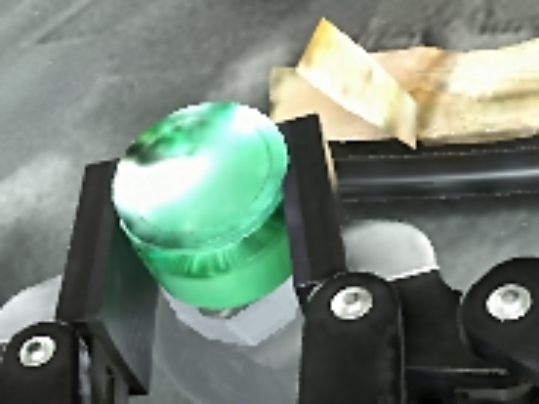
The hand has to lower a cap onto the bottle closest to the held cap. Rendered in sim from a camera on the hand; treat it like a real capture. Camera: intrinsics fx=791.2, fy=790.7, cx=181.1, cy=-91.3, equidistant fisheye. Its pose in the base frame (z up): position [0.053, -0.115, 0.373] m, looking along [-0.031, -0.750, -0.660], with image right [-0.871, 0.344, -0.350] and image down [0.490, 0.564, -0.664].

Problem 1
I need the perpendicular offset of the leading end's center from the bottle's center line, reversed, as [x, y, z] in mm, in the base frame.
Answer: [5.1, 0.9, 0.0]
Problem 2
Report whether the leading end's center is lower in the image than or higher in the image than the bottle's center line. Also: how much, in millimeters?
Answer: Higher, 2.7 mm
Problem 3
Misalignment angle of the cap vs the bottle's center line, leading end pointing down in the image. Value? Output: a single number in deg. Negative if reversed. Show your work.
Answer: Leading end at (228, 235)
10 mm back along its center line: (213, 204)
If it were straight, that would be at (210, 215)
The difference has a component of 11.0 px up in the image
At about 5.35 px/mm, that's 11.0 / 5.35 = 2.1 mm
Its rear end leans asin(2.1 / 10) = 12° that way, so its leading end points down in the image
So: 12
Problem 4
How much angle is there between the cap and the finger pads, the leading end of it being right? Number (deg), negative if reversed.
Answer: 0
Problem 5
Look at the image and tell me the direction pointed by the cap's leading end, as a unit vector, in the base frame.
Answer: [0.11, 0.18, -0.98]
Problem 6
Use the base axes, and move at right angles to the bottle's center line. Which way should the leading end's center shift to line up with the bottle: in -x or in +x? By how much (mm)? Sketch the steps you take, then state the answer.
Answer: Move right ≈ -4.4 mm, along [-0.93, 0.37, 0.00]
Move down in the image ≈ 2.7 mm, along [0.37, 0.93, 0.00]
x: -4.4 × -0.93 + 2.7 × 0.37 = 5.1 mm
So: +x, 5.1 mm
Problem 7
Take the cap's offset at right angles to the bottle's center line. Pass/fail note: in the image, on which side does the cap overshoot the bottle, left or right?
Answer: Right
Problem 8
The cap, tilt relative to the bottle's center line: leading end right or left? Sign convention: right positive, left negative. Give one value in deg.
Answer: -2
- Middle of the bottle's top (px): (219, 265)
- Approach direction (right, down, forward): [0.35, 0.66, 0.66]
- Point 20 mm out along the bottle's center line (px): (181, 228)
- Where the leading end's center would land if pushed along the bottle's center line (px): (241, 249)
